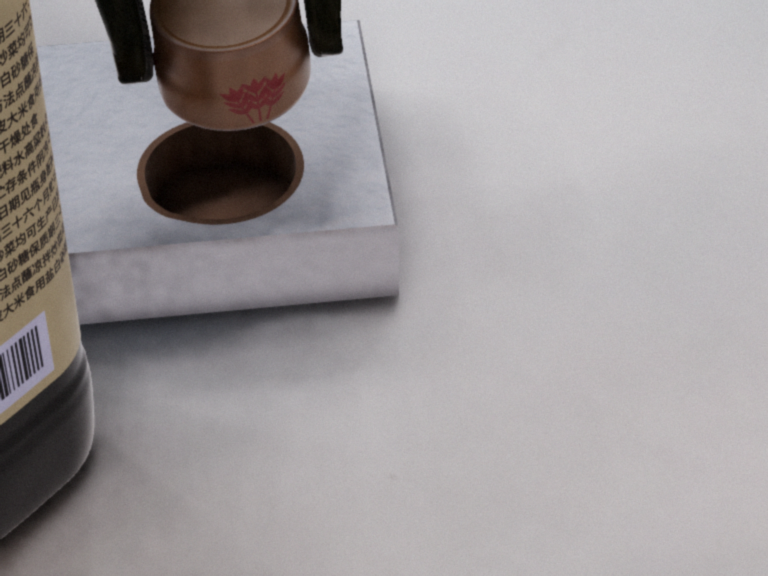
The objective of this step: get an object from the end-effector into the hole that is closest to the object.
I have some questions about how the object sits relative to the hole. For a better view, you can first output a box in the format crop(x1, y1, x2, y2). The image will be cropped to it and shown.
crop(50, 0, 370, 320)
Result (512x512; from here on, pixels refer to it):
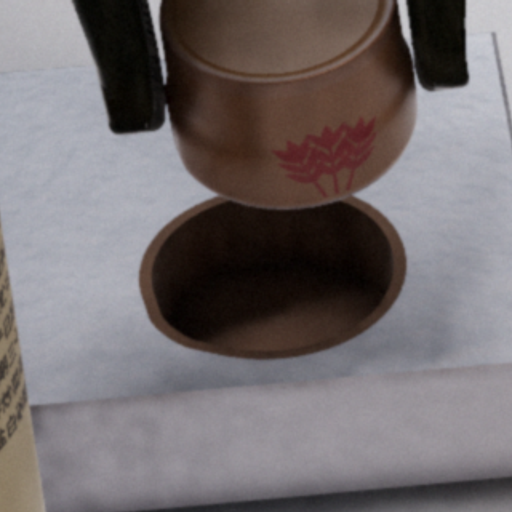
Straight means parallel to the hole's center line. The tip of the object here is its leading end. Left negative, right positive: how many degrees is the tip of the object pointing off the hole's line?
3°
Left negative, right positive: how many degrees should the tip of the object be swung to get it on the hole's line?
-3°
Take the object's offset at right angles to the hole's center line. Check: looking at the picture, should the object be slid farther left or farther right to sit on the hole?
Farther left
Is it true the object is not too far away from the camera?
Yes
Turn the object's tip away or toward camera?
toward
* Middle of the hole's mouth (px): (271, 269)
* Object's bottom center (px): (296, 127)
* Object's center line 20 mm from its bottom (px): (278, 16)
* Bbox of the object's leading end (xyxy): [176, 45, 417, 213]
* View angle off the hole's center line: 50°
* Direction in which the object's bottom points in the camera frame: [0.06, 0.66, 0.75]
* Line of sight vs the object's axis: 48°
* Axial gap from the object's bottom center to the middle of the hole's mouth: 2.7 cm
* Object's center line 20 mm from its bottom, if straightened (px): (287, 8)
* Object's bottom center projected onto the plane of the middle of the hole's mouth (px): (307, 276)
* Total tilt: 6°
